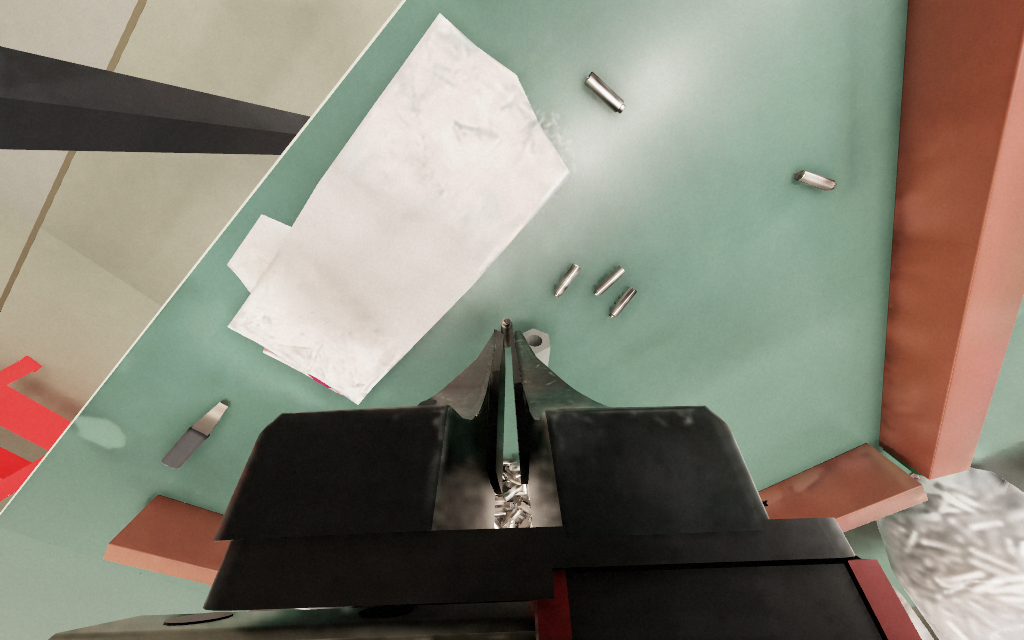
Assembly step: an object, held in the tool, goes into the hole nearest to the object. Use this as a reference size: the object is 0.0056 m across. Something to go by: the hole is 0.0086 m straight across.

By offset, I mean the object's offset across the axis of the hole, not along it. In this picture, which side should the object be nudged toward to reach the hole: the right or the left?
It should be nudged toward the right.

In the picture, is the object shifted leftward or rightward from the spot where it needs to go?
It's shifted leftward.

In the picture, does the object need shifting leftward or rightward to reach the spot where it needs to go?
It needs shifting rightward.

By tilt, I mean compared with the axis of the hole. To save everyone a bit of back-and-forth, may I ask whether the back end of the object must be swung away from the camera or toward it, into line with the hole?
Away

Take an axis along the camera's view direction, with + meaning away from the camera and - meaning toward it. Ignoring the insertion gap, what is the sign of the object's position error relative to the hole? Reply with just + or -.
-

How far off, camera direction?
11.9 mm too close to the camera.

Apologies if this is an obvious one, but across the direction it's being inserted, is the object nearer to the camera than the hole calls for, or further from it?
nearer
